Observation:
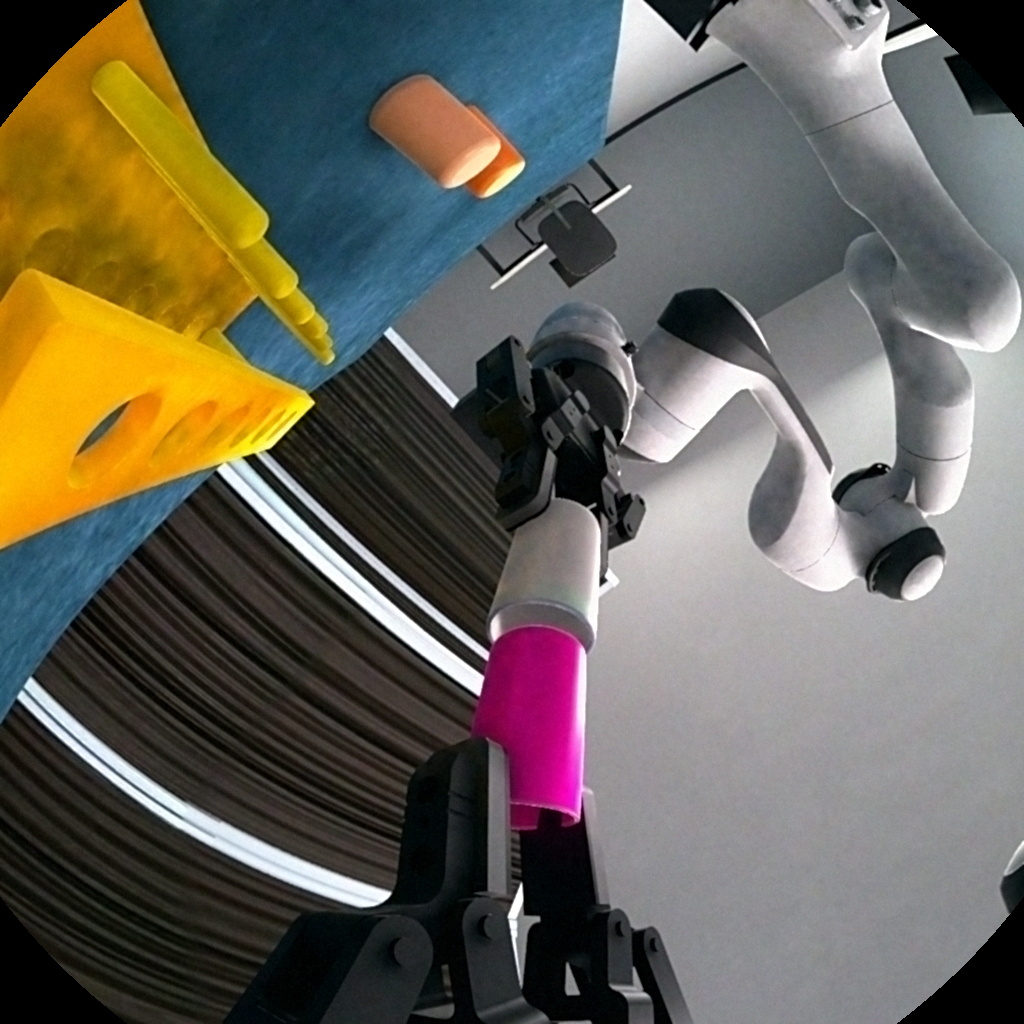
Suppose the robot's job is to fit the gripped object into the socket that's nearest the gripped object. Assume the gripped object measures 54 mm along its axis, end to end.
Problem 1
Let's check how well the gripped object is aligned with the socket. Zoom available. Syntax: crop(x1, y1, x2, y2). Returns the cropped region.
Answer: crop(370, 550, 670, 850)
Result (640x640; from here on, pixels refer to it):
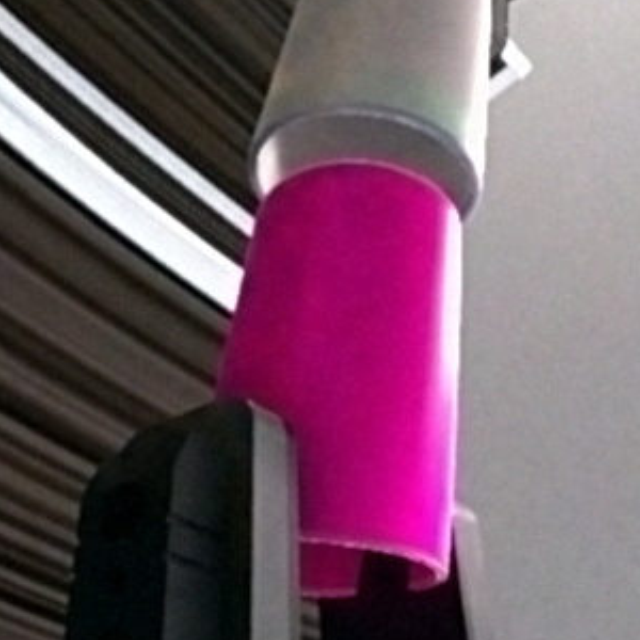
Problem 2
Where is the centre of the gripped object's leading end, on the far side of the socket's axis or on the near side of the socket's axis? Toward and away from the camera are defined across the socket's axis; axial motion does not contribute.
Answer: Near side
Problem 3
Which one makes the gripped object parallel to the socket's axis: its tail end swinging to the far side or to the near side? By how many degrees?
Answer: 0 degrees
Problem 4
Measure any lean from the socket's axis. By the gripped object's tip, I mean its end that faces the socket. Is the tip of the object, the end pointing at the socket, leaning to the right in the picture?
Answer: No
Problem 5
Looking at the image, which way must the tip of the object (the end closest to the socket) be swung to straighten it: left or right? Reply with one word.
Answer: right
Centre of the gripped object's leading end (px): (360,209)
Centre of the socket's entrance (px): (362,186)
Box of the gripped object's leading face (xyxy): [268, 152, 453, 258]
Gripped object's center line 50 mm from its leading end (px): (327,539)
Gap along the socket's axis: 6 mm
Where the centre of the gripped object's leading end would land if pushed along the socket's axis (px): (365,180)
